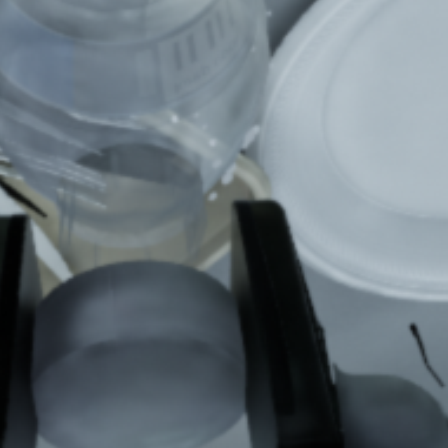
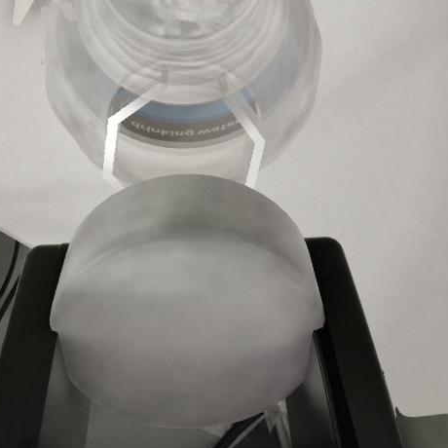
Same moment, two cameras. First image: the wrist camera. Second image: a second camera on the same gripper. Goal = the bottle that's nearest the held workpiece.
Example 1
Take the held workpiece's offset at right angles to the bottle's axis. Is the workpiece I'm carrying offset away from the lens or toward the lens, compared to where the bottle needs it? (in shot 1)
It's offset toward the lens.
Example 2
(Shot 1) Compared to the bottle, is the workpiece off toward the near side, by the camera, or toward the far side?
Toward the near side, 5 mm.
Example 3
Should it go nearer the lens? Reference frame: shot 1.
No
